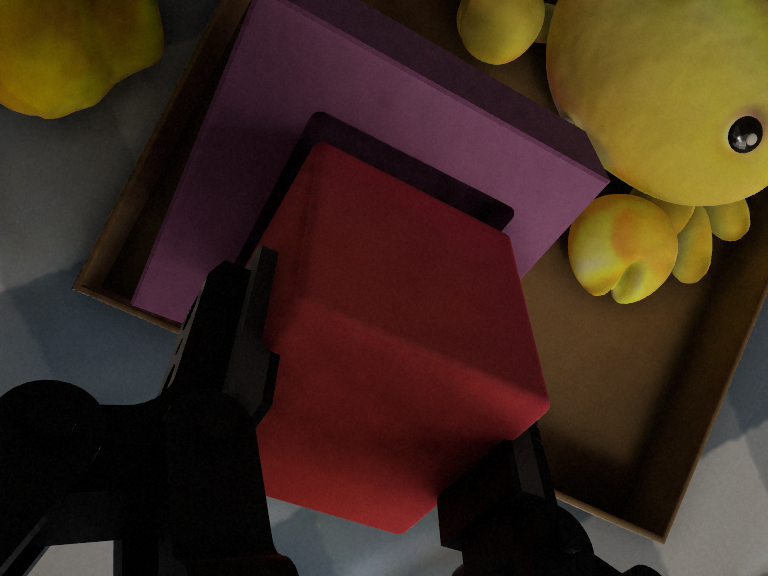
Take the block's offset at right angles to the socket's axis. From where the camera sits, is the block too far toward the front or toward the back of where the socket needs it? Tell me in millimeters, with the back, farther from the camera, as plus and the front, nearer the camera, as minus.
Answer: +3.8 mm
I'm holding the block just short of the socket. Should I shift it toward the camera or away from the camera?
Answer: I should shift it toward the camera.
